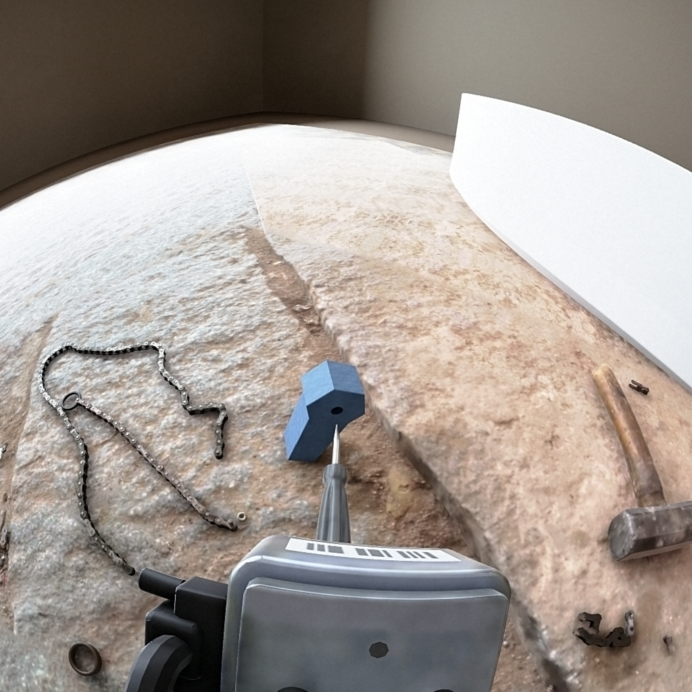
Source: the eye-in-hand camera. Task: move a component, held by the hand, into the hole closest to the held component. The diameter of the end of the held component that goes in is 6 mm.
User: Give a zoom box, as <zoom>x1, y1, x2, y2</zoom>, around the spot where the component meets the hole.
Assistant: <zoom>290, 400, 390, 500</zoom>
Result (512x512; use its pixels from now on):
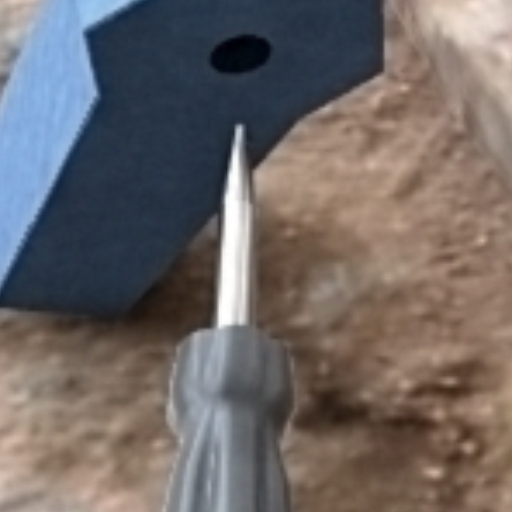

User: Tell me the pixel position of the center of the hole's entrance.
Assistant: [240, 55]

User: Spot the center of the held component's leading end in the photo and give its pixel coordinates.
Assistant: [240, 130]

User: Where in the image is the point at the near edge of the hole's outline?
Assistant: [236, 36]

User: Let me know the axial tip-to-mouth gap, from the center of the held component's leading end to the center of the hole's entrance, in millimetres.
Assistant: 13.6 mm

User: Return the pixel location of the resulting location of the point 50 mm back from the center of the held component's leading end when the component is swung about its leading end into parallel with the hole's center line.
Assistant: [312, 407]

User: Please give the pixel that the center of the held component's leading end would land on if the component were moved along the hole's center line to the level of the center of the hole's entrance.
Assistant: [224, 63]

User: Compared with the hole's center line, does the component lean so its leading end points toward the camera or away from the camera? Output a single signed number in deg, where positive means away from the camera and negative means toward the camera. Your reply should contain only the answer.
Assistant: 20

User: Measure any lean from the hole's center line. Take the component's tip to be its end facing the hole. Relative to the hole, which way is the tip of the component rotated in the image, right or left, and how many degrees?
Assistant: Right, 9 degrees

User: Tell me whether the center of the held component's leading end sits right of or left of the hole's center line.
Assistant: left
